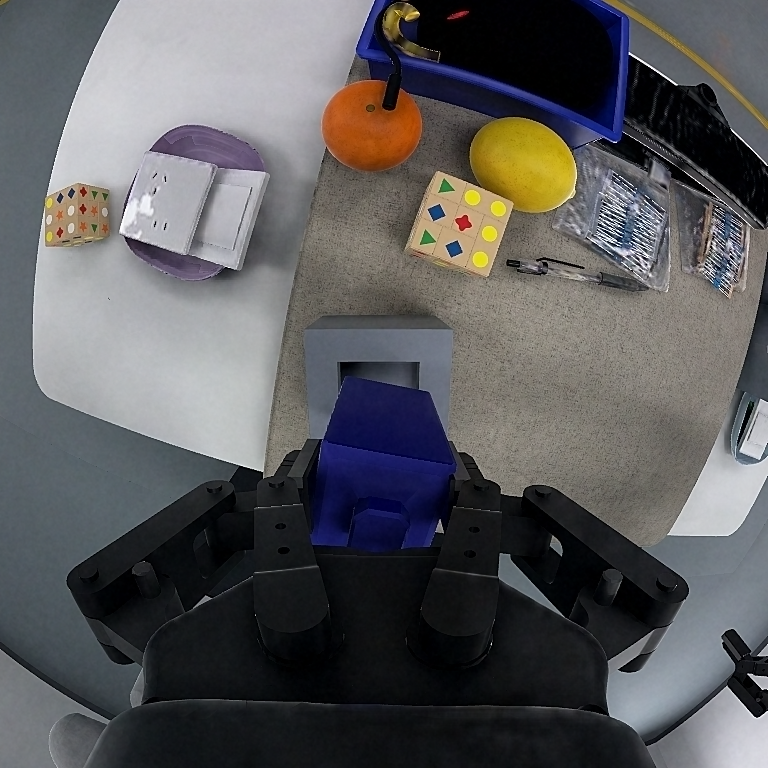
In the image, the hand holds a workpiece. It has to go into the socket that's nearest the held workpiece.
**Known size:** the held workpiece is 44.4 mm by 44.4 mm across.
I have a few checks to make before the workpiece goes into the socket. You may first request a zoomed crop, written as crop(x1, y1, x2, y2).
crop(260, 310, 560, 610)
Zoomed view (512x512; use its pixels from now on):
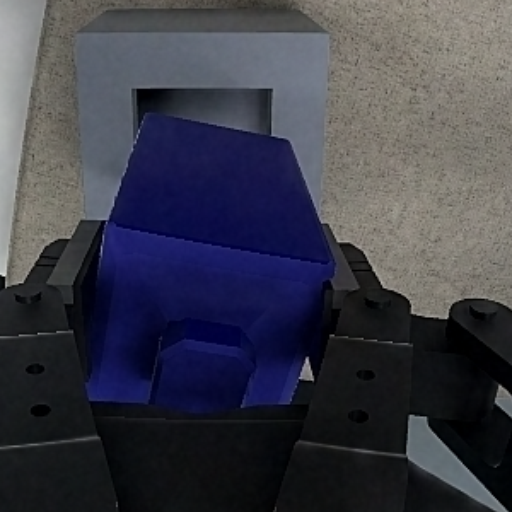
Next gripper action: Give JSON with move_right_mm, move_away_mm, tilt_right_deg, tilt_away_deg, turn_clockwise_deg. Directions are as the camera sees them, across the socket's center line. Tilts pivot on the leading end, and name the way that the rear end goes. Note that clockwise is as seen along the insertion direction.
{"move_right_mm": -0.7, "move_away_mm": -0.3, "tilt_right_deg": 0, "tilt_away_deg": 0, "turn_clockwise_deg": -12}
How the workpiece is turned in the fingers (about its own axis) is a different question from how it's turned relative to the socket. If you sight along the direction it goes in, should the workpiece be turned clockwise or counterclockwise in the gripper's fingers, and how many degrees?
Counterclockwise, 11 degrees
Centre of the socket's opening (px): (202, 154)
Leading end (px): (204, 192)
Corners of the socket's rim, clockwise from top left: (131, 87), (273, 87), (268, 217), (135, 217)
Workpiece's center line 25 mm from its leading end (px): (203, 227)
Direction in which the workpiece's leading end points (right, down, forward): [0.00, -0.29, 0.96]
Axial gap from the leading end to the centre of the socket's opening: 34.6 mm
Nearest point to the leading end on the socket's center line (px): (201, 191)
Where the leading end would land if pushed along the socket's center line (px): (204, 155)
